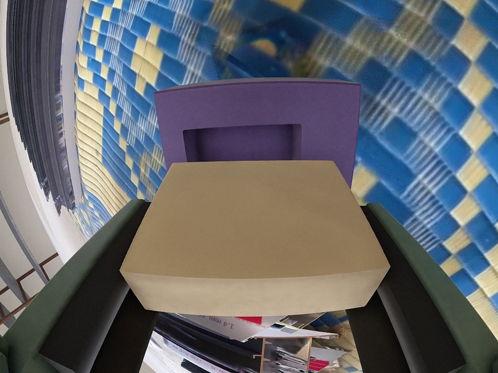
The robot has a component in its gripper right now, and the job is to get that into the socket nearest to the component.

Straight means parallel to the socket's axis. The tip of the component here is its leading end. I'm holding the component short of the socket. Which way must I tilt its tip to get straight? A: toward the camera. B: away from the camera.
B

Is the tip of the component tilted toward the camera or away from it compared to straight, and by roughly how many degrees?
Toward the camera, 6°

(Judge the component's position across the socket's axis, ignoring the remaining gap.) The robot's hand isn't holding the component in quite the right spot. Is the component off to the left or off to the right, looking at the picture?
It's off to the right.

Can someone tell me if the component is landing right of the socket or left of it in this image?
It's landing right of it.

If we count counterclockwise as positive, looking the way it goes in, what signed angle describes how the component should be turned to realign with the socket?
2°

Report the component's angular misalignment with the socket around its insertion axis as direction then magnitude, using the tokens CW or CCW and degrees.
CW 2

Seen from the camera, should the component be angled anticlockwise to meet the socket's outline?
Yes
